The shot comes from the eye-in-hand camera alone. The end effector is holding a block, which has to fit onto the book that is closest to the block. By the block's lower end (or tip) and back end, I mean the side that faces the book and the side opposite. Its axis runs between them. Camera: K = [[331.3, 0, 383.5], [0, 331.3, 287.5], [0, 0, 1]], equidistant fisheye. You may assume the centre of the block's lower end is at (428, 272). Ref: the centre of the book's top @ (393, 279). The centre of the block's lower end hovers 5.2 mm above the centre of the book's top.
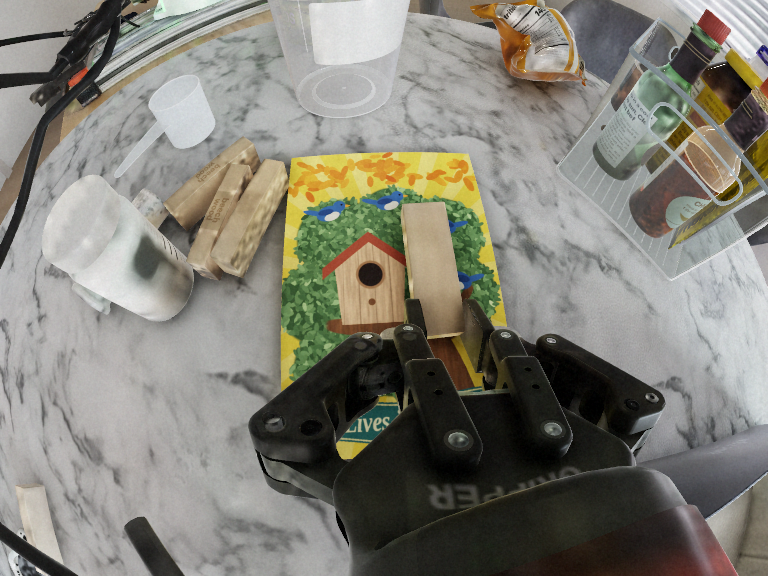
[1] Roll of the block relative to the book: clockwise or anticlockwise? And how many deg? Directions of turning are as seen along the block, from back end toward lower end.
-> Anticlockwise, 1.3°
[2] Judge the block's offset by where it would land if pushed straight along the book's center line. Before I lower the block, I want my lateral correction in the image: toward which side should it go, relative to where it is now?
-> The left.
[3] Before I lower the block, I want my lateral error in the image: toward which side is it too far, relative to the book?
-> The right.
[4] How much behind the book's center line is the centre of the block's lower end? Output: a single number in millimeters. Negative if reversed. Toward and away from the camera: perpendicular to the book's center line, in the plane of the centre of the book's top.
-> 8.5
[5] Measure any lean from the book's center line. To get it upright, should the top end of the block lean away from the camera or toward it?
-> away
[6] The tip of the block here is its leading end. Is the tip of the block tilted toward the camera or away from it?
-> away
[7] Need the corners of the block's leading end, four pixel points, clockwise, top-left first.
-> (400, 216), (440, 214), (459, 336), (414, 340)
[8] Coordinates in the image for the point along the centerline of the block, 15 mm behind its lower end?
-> (433, 263)
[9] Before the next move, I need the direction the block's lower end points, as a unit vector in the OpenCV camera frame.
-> [-0.02, 0.28, 0.96]
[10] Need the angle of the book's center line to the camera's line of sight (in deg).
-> 21.8°
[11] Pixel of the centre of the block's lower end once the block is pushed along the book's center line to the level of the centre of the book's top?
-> (427, 276)
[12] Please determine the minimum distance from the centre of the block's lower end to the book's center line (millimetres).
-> 20.0 mm
